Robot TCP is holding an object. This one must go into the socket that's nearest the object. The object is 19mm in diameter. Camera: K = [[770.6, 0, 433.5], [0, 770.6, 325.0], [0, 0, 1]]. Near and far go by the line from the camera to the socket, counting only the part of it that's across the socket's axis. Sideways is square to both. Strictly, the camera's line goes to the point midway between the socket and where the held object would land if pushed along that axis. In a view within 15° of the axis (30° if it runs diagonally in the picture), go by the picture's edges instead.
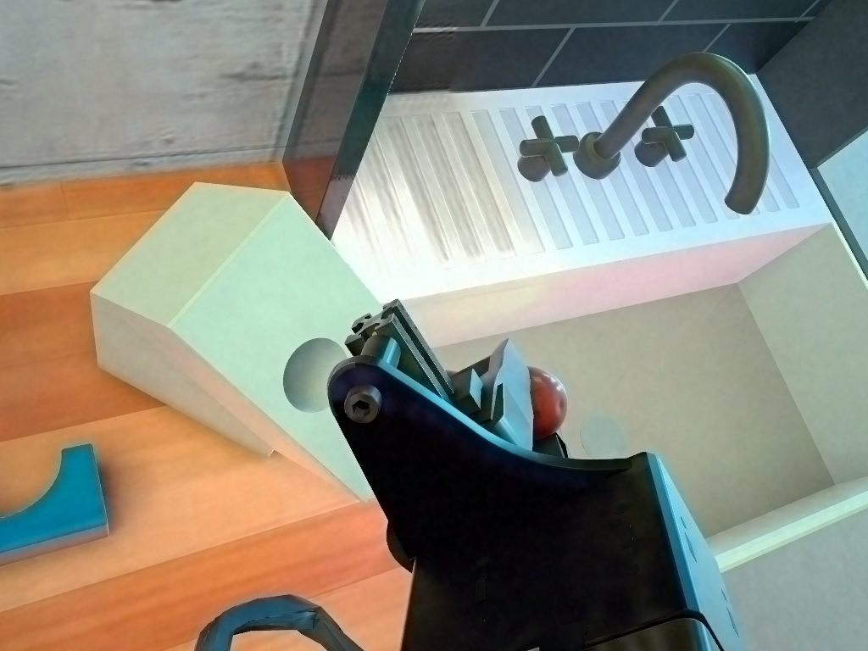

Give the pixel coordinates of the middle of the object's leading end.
(343, 386)

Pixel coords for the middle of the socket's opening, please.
(316, 375)

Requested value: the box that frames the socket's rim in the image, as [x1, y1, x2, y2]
[283, 338, 348, 412]

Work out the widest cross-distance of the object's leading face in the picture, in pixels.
55

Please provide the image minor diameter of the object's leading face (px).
38

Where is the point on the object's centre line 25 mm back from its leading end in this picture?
(408, 392)

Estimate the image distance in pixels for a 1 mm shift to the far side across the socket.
2.7

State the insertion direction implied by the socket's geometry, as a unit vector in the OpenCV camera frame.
[-0.65, -0.18, 0.74]

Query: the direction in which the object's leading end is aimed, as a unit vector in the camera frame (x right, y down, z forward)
[-0.79, -0.02, 0.61]

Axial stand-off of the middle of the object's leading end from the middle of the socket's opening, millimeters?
11.3 mm

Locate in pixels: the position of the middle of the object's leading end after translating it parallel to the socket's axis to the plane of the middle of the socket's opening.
(323, 377)

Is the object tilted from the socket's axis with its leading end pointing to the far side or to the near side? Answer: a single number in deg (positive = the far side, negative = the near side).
-7

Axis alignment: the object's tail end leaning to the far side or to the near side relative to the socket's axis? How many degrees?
7° to the far side

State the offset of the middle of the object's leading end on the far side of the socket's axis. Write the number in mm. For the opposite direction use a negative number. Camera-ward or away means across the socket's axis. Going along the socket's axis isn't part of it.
2.5

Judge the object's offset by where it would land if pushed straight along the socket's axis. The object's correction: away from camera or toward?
Toward the camera.

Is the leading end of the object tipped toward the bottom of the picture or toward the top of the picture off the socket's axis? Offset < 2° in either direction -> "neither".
Down

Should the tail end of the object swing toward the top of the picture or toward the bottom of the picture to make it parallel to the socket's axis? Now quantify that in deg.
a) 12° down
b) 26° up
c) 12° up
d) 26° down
a
